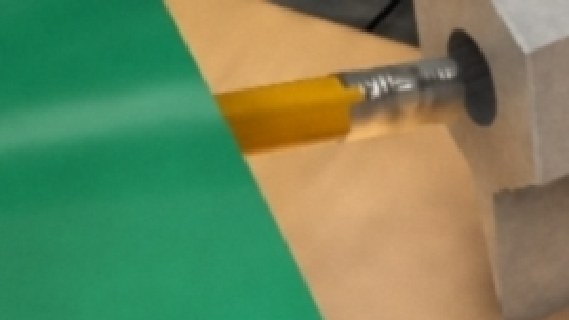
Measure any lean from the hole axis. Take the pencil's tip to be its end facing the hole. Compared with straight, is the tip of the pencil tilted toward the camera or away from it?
The tip is tilted 12° away from the camera.
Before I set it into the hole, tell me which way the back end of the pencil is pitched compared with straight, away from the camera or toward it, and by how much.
Toward the camera by 12°
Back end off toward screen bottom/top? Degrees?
Toward screen top, 11°
